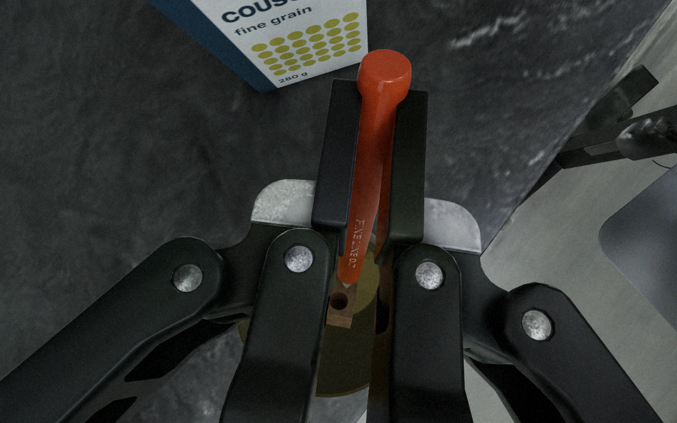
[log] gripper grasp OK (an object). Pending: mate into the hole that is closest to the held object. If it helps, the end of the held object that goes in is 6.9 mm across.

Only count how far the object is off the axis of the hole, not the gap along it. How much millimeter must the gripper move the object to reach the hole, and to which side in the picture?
3.4 mm to the left
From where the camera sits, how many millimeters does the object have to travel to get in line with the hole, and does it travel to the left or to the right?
3.4 mm, to the left
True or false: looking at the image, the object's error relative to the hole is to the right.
True
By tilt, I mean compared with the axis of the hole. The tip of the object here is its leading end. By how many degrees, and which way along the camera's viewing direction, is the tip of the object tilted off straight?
5.0° away from the camera
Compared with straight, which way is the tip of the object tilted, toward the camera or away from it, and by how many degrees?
Away from the camera, 5.0°
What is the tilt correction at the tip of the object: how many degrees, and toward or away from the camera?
5.0° toward the camera
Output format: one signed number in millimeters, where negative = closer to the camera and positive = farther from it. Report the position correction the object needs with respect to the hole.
2.2
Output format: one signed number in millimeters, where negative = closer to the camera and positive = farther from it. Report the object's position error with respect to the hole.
-2.2
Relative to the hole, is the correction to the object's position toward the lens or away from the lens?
Away from the lens
